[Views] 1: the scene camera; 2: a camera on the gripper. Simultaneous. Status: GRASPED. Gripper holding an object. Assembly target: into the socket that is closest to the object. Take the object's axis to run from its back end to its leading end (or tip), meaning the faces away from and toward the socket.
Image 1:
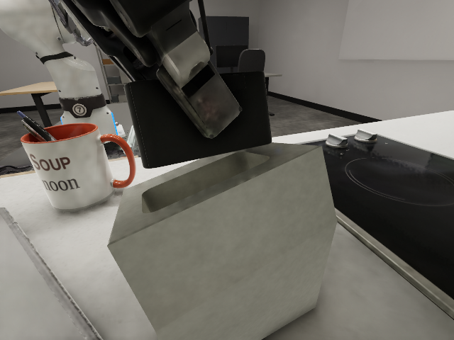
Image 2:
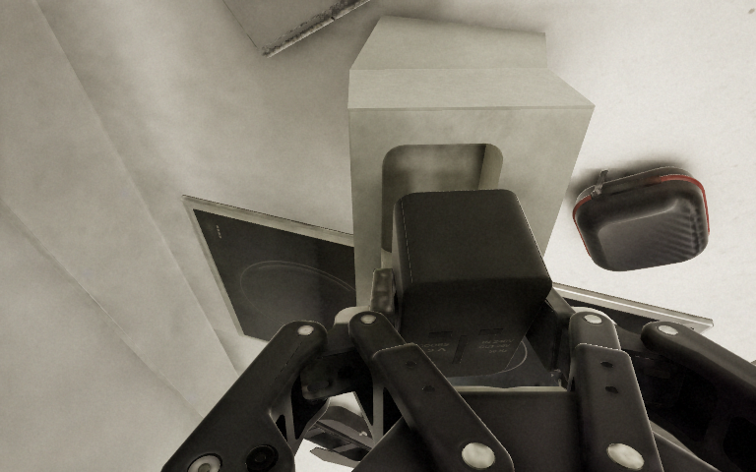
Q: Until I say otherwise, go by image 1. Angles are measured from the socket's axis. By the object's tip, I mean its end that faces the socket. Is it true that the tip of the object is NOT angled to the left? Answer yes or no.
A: no
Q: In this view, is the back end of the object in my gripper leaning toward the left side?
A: No
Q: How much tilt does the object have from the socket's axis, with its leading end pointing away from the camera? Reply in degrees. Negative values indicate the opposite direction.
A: -3
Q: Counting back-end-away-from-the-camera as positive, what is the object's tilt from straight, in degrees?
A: 3 degrees
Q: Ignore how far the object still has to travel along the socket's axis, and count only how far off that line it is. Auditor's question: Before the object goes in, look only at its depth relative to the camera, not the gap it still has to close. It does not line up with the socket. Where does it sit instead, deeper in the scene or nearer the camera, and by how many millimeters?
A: Deeper in the scene, 4.5 mm
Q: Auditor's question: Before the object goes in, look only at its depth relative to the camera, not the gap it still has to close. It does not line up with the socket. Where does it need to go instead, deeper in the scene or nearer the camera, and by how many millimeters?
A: Nearer the camera, 4.5 mm
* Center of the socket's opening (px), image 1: [202, 176]
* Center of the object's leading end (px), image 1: [205, 152]
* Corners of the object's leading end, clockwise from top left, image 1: [142, 160], [242, 141], [278, 142], [143, 170]
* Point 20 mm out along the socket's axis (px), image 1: [191, 145]
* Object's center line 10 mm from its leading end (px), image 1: [202, 136]
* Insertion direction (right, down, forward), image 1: [0.31, 0.91, 0.28]
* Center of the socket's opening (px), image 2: [436, 222]
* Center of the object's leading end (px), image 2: [445, 253]
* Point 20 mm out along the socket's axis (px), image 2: [443, 251]
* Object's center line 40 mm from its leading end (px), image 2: [463, 337]
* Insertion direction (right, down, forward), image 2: [-0.04, -0.62, 0.78]
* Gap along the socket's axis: 12.6 mm
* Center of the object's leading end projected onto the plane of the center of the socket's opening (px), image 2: [441, 235]
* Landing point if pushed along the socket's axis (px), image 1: [212, 170]
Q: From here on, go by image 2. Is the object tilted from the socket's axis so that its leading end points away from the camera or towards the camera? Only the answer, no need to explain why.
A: Towards
